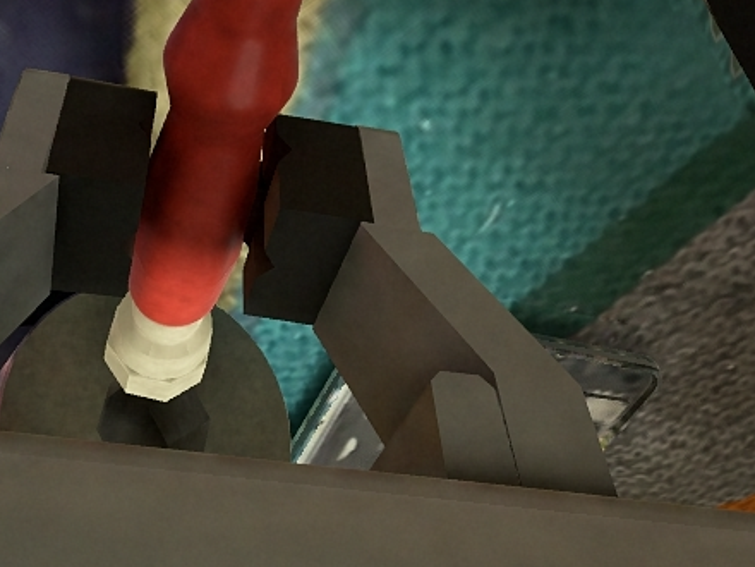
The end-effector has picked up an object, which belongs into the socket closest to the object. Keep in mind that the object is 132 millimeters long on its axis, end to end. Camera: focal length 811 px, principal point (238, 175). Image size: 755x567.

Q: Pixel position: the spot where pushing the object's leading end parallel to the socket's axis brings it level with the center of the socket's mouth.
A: (138, 370)
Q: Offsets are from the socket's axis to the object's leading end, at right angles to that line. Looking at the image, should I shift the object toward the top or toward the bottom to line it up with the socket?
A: Shift it toward the bottom of the image.
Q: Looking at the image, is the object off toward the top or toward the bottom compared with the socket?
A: It's off toward the top of the image.
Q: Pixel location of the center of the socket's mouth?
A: (155, 424)
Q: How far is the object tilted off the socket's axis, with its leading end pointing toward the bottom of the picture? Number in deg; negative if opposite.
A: 9
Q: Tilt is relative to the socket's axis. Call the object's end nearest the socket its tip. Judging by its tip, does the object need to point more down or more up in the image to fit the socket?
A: up
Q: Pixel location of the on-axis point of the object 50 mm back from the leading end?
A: (213, 133)
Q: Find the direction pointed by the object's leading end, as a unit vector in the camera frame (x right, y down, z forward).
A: [-0.20, 0.64, 0.74]
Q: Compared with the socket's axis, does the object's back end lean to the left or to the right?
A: left
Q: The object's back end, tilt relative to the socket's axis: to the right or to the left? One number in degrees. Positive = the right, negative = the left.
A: -14
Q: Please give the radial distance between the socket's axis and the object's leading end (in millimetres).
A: 8.9 mm
